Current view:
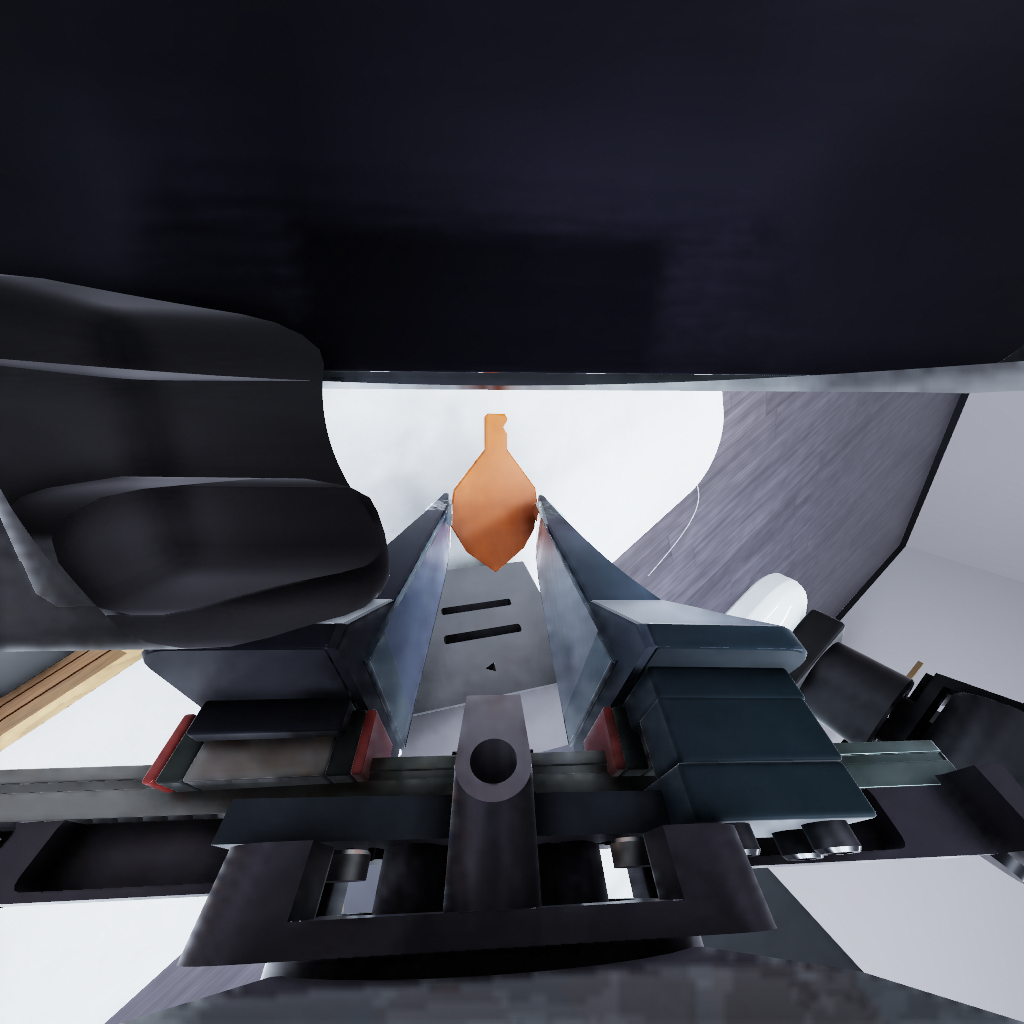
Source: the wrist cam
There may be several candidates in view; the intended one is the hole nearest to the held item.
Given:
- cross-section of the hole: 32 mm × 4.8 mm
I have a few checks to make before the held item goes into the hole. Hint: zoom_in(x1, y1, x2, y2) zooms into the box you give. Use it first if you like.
zoom_in(240, 340, 650, 750)
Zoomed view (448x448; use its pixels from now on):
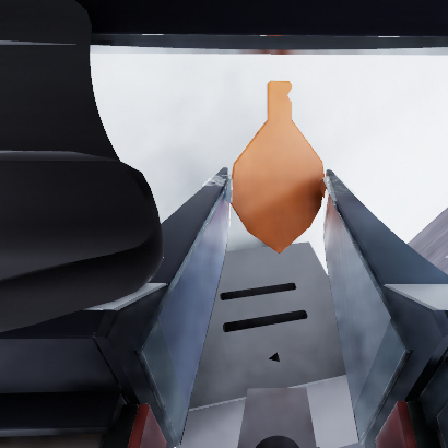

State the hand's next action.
Tilt the held item's rear end 12° nearer to the camera, pivoting on its leading end. Move the held item 4.6 mm to the left and 1.6 mm nearer to the camera. Then push it straight in.

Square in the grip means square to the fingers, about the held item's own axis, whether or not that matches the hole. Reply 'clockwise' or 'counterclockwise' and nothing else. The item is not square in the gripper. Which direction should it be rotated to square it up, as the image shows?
clockwise
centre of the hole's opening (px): [266, 320]
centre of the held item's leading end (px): [279, 252]
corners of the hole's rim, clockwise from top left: [222, 323], [305, 309], [308, 318], [223, 332]
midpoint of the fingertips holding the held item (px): [278, 180]
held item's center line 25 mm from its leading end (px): [278, 181]
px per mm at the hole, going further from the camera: 2.0
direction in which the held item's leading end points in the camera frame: [-0.01, 0.98, 0.19]
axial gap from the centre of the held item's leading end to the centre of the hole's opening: 29.6 mm
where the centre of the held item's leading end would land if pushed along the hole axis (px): [278, 317]
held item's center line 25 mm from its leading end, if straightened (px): [279, 186]
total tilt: 12°
